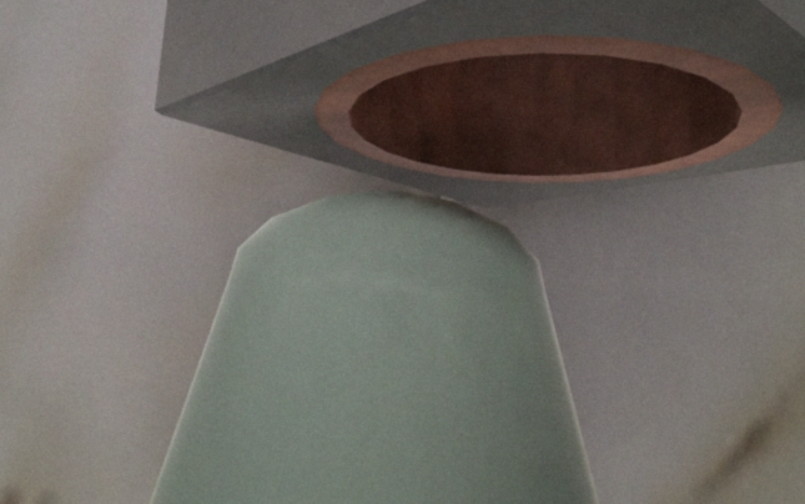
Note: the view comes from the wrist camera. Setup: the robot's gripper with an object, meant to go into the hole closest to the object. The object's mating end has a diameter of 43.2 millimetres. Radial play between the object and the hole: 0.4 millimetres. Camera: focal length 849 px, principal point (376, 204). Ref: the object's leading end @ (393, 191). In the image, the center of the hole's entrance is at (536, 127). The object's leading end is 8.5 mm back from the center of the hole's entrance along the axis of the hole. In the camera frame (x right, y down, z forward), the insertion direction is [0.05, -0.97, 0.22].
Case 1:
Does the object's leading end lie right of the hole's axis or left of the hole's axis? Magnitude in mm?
Left, 16 mm
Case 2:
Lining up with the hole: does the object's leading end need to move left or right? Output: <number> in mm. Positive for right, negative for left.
16
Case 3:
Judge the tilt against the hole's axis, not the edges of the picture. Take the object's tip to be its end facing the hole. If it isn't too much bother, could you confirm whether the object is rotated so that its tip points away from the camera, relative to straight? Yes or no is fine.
No
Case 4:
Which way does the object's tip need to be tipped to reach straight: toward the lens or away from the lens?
Away from the lens, by 10°.
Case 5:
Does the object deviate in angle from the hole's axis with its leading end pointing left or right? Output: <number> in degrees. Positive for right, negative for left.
1
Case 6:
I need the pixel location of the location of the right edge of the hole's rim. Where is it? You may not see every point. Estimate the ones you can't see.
(733, 132)
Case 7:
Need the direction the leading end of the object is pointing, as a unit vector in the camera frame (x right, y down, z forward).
[0.06, -1.00, 0.04]
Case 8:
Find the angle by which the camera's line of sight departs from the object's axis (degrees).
87 deg
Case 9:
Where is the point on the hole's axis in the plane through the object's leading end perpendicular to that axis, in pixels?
(535, 198)
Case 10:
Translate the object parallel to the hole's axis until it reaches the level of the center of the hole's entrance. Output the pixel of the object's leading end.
(396, 121)
